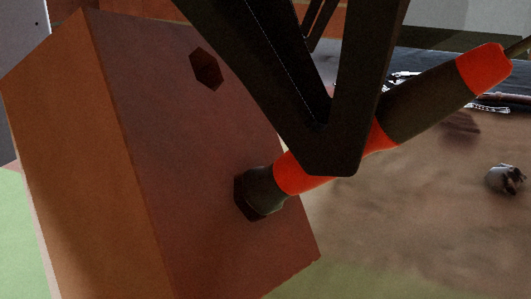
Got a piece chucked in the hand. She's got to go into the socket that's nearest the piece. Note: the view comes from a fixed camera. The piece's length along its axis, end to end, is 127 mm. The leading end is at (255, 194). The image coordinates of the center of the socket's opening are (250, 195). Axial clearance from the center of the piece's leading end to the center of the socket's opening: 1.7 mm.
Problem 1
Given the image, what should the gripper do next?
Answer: Tilt the piece's rear end 6.7° down in the image and 4.4° farther from the camera, pivoting on its leading end. Then guide it straight in.
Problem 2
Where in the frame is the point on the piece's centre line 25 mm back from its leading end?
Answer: (310, 163)
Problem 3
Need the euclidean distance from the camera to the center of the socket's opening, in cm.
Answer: 15.5 cm
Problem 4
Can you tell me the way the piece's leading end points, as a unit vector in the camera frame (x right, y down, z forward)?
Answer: [-0.68, 0.43, 0.59]
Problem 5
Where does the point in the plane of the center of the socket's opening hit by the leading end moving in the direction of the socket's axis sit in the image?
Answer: (251, 195)
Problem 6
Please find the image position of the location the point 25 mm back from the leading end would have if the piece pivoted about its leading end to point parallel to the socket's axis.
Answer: (317, 171)
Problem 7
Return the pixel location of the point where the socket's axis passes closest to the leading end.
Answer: (254, 194)
